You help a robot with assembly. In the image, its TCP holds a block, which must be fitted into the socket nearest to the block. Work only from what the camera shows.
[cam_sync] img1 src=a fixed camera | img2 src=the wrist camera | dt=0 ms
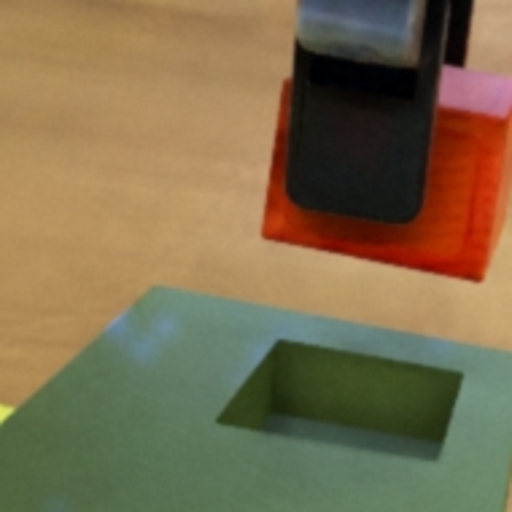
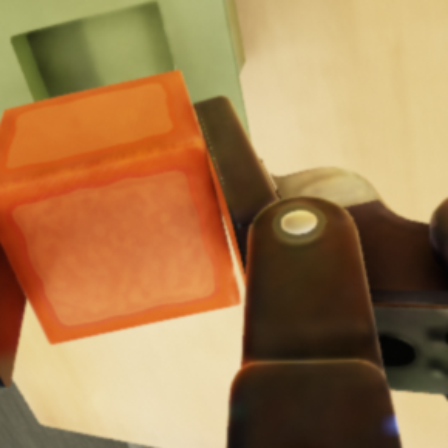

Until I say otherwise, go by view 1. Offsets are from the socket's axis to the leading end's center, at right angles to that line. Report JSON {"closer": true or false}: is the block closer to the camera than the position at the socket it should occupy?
{"closer": false}
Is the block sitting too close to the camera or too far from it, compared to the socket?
Too far
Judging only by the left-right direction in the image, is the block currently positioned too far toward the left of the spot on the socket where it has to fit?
No
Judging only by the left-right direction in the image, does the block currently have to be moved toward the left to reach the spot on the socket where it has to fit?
Yes
